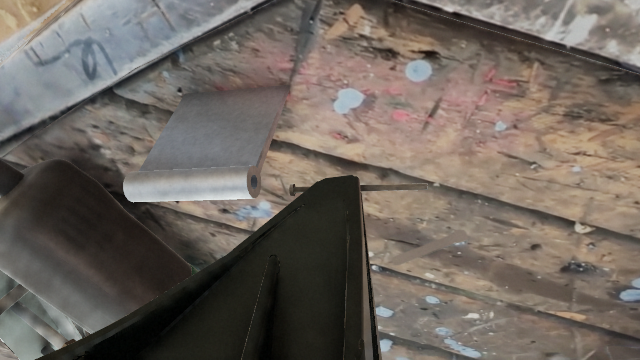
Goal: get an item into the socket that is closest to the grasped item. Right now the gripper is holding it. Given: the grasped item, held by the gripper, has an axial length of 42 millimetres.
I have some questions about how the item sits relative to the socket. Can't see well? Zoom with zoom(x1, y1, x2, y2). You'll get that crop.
zoom(200, 50, 410, 260)
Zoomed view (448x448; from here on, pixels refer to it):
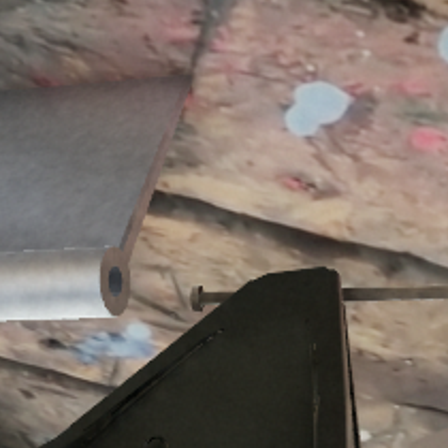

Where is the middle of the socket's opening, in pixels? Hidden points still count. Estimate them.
(115, 281)

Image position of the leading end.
(194, 298)

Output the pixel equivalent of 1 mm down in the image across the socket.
6.6

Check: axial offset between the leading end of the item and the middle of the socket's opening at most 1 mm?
no

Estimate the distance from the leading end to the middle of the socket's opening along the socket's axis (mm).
14.1

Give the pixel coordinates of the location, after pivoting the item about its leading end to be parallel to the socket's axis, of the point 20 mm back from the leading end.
(326, 294)

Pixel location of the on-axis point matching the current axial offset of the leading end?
(201, 277)

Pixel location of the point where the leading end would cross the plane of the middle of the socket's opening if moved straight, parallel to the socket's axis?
(107, 301)

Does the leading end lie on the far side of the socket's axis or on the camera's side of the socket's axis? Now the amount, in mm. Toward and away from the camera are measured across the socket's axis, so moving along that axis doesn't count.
3.0 mm to the camera's side

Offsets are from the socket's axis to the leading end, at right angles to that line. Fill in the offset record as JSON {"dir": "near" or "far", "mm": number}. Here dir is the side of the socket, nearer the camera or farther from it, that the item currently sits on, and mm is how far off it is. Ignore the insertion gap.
{"dir": "near", "mm": 3.0}

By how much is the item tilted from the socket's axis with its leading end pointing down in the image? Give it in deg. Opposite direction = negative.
-0.5

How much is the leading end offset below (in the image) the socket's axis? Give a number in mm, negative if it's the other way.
3.0

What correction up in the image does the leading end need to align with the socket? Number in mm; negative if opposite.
3.0

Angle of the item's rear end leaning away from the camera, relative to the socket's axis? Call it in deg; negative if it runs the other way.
6.1

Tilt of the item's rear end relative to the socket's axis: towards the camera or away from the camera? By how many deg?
6.1 degrees away
